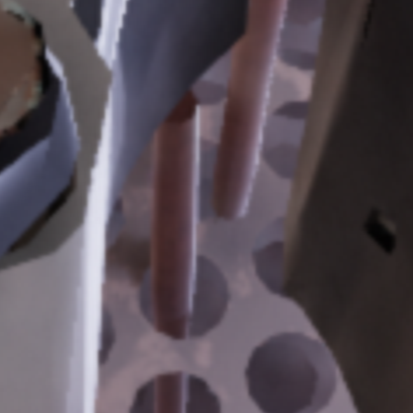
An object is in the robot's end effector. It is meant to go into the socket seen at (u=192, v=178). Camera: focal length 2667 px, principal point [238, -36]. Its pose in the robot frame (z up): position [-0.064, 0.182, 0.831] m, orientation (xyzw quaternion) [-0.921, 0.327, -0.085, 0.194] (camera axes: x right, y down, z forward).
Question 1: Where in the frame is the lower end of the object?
[229, 202]
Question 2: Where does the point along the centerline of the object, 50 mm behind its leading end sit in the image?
[253, 48]
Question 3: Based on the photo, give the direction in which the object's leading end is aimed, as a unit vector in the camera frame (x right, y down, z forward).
[-0.04, 0.30, 0.95]
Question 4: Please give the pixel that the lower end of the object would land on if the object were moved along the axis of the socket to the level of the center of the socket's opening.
[228, 214]
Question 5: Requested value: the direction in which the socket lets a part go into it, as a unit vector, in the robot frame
[0.00, 0.00, -1.00]
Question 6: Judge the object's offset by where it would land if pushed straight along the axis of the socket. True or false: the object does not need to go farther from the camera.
False
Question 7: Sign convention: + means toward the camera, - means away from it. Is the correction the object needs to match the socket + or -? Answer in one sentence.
The correction is -.
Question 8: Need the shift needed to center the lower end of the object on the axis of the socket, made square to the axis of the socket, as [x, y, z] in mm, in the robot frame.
[-0.4, 4.6, 0.0]
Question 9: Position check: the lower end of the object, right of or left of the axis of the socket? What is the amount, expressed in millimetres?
right, 3.4 mm
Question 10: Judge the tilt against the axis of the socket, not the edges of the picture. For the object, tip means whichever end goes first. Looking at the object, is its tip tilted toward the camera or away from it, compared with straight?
away
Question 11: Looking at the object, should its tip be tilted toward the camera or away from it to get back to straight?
toward
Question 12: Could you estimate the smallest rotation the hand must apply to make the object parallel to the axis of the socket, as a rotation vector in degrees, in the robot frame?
[-6, 4, 0]
